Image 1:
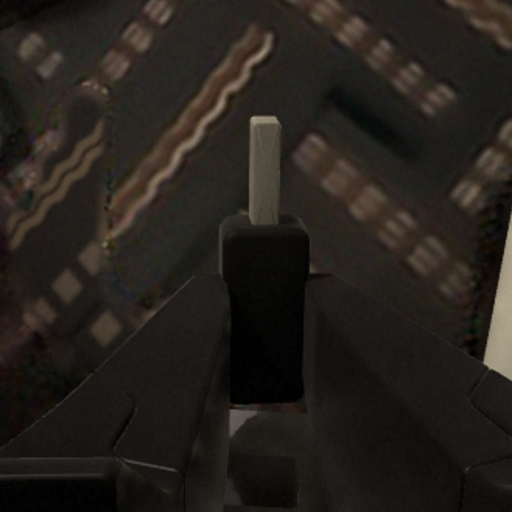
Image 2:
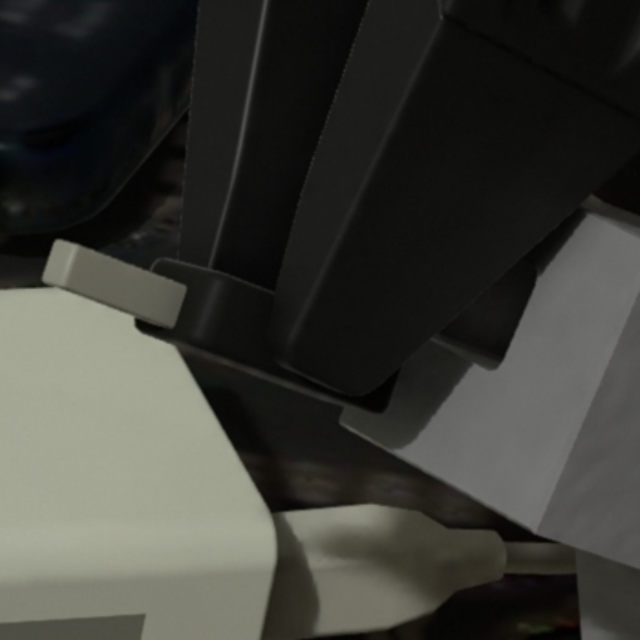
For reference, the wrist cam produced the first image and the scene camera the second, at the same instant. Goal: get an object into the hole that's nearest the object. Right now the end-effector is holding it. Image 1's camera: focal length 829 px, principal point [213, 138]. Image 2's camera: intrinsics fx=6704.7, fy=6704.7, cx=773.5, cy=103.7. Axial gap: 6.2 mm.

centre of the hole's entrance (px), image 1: [240, 478]
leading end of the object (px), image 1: [261, 392]
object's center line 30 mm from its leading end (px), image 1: [265, 174]
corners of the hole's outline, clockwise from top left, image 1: [187, 450], [298, 457], [300, 509], [177, 501]
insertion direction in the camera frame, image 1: [-0.01, 0.98, 0.21]
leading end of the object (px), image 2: [369, 374]
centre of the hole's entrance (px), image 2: [474, 299]
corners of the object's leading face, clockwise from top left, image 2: [345, 327], [418, 347], [393, 421], [320, 400]
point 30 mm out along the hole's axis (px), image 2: [225, 208]
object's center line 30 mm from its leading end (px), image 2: [119, 279]
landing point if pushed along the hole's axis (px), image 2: [419, 391]
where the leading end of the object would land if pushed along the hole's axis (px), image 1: [260, 434]
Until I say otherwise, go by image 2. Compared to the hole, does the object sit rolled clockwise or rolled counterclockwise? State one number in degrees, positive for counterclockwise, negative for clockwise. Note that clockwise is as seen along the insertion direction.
8
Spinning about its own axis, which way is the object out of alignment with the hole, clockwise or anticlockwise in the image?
It's out anticlockwise.
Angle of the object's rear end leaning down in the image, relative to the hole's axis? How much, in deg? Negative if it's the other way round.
-1
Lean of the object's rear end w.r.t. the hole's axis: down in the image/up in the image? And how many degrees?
up, 1 degree
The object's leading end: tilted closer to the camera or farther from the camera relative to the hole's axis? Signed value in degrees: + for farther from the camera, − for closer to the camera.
0
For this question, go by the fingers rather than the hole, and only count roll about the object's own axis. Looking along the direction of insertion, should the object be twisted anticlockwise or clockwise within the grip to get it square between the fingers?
clockwise
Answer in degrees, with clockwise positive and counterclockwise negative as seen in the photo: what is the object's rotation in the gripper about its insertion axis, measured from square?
-2°
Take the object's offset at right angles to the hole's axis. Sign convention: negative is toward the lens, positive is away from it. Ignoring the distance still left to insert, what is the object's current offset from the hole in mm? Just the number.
3
